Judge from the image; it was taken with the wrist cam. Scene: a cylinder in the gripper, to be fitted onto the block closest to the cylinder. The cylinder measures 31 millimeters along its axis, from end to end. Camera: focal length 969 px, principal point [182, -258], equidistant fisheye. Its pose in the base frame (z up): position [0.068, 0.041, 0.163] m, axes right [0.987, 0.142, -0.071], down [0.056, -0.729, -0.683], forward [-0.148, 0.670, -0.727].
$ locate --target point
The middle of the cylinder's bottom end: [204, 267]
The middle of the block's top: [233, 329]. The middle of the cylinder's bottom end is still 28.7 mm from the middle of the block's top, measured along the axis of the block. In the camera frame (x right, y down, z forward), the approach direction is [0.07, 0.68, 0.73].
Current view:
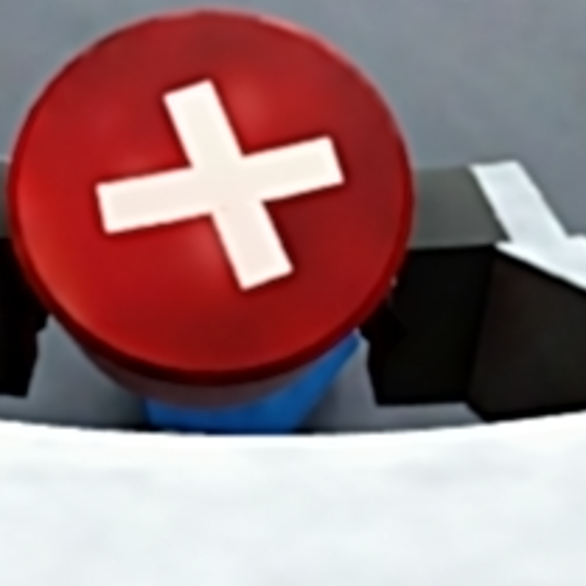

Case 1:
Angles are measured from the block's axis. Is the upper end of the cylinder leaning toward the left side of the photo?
No

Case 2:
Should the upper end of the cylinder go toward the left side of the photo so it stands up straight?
Yes

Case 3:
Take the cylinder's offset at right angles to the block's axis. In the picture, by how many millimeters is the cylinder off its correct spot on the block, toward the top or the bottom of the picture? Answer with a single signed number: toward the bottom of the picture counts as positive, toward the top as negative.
-2.6 mm

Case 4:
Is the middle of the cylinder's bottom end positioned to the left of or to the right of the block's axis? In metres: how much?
0.0022 m left

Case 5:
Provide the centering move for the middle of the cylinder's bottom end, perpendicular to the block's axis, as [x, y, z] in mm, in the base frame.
[2.6, -2.2, 0.0]

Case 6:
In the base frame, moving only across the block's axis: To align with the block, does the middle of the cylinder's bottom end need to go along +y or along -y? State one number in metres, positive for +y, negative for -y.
-0.0022

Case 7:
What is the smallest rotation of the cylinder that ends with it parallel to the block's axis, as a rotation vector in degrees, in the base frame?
[1, -4, 0]
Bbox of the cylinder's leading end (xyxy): [55, 132, 354, 410]
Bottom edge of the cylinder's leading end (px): [205, 411]
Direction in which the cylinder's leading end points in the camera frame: [0.00, 0.68, 0.73]
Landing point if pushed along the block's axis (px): [215, 311]
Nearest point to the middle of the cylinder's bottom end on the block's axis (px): [227, 290]
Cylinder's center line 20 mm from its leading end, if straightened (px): [192, 219]
